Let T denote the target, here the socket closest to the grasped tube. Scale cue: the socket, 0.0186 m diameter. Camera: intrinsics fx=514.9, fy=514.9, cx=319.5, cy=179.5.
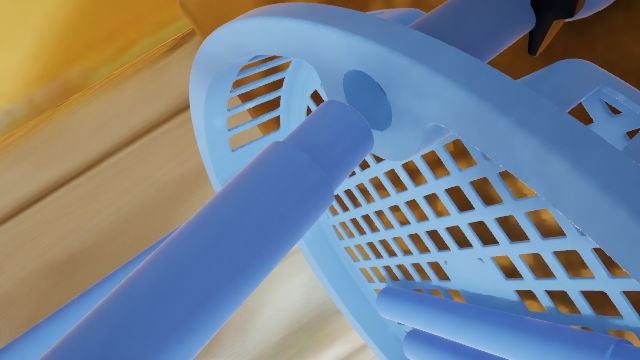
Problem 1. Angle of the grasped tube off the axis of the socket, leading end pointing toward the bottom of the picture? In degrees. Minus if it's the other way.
-9
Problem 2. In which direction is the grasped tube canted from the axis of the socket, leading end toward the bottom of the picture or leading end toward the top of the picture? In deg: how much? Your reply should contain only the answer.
Up, 9°
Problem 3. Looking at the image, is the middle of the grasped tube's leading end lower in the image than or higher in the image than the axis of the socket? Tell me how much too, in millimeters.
Lower, 3 mm
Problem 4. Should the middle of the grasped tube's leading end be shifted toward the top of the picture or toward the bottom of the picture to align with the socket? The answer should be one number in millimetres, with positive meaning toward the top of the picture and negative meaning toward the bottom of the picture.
+3
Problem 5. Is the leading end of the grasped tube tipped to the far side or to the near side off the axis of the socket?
Far side
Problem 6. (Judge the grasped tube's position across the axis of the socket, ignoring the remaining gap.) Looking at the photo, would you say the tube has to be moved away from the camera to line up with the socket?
Yes
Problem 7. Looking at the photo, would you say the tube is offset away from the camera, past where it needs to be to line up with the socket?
No
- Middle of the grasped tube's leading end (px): (347, 126)
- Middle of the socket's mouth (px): (366, 101)
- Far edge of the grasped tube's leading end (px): (332, 137)
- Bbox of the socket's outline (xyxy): [343, 69, 391, 130]
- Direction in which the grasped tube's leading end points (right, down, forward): [0.61, -0.64, 0.47]
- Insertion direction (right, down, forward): [0.74, -0.55, 0.38]
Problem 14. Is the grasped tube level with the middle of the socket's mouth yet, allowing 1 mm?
No
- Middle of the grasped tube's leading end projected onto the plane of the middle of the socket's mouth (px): (374, 107)
